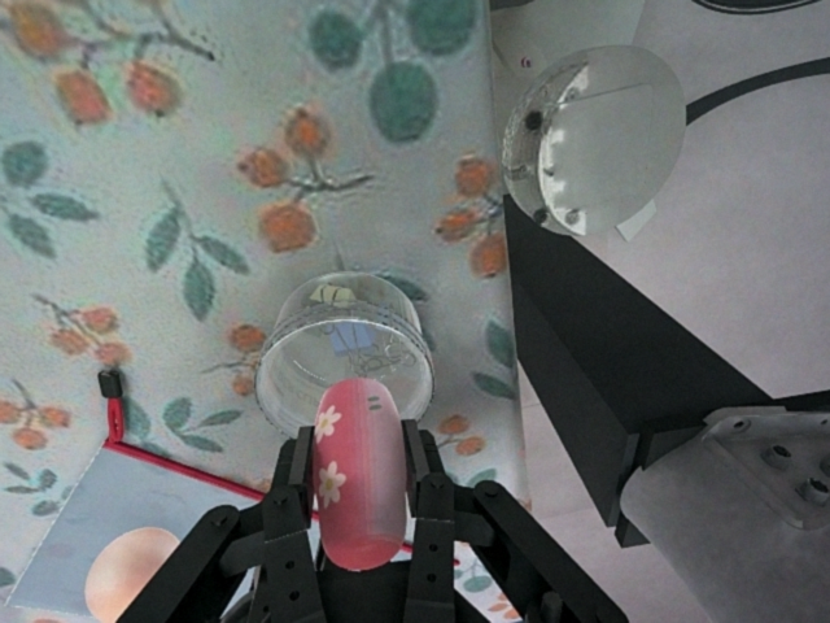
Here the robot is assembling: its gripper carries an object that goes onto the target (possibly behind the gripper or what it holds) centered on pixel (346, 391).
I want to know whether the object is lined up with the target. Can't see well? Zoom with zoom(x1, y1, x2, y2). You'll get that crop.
zoom(70, 133, 560, 623)
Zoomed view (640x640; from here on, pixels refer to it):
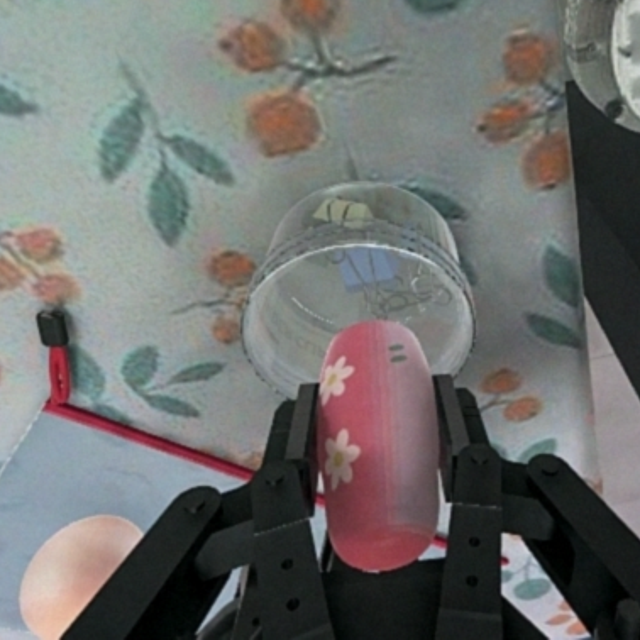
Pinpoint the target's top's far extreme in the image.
(358, 417)
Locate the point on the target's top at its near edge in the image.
(364, 237)
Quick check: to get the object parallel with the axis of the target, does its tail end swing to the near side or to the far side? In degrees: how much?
10.5° to the near side
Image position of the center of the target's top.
(361, 337)
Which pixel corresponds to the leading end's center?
(373, 348)
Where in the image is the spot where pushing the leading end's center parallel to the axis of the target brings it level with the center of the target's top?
(374, 325)
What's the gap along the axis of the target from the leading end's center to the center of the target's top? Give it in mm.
13.1 mm
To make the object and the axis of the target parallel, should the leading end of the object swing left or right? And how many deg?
4.3° right
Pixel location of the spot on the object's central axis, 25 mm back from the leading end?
(377, 407)
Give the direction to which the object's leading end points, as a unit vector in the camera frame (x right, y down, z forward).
[-0.16, -0.66, 0.74]
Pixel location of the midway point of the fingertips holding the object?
(377, 410)
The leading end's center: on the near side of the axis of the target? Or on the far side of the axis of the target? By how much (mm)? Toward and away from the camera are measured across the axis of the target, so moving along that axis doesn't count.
6.3 mm to the near side
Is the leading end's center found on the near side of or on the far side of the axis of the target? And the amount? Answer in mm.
6.3 mm to the near side
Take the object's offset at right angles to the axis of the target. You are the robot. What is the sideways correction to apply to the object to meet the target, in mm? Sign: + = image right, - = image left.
-5.0 mm
